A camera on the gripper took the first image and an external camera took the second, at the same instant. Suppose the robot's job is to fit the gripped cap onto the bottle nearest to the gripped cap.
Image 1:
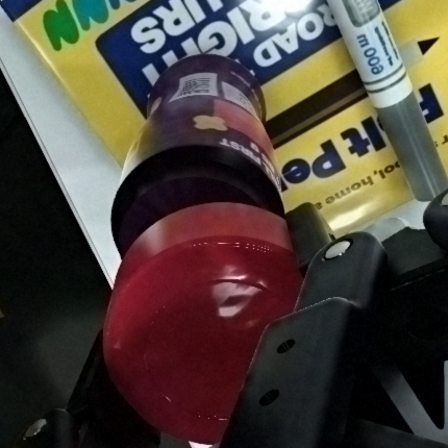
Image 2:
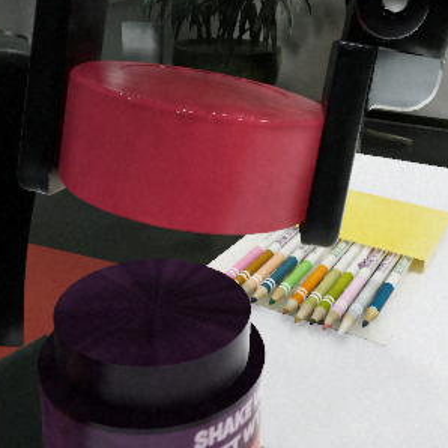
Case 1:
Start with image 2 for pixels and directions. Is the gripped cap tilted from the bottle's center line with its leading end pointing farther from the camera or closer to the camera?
closer
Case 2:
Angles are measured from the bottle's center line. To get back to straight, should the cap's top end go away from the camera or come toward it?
Toward
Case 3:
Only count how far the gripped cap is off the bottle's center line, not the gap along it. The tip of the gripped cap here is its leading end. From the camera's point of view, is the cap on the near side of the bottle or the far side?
The near side.
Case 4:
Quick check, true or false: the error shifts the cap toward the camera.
True
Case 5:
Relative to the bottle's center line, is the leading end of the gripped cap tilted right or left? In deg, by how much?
left, 8 degrees
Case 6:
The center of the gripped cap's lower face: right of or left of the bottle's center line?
right
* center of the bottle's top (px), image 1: (195, 248)
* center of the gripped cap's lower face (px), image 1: (220, 304)
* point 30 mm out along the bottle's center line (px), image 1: (190, 315)
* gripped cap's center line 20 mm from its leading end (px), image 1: (224, 351)
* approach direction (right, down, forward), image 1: [0.07, -0.55, 0.83]
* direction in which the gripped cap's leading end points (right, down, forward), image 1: [0.02, -0.42, 0.91]
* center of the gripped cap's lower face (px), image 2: (188, 185)
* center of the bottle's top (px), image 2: (154, 305)
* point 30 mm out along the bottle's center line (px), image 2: (153, 177)
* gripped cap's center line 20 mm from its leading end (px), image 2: (204, 87)
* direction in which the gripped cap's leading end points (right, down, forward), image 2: [-0.19, 0.94, 0.27]
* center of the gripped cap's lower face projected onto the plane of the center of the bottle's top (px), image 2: (186, 312)
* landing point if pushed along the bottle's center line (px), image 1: (221, 239)
